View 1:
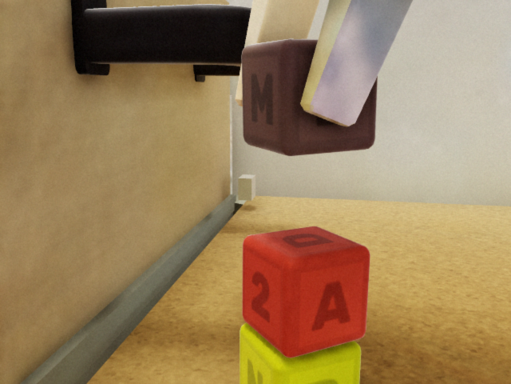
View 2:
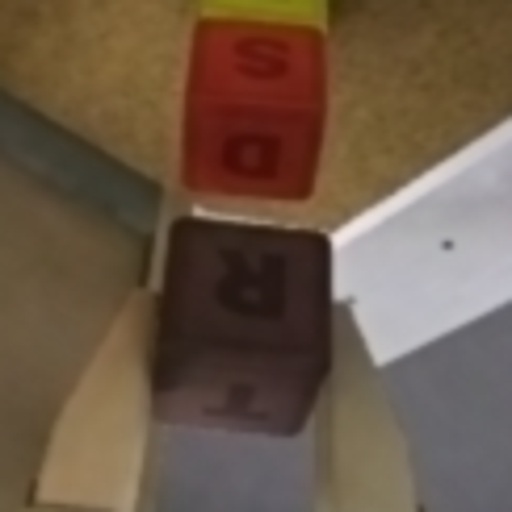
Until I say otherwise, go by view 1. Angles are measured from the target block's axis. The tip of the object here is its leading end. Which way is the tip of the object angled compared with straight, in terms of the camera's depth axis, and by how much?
Away from the camera, 2°

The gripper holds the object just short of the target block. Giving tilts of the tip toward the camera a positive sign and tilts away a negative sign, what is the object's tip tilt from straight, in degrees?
-2°
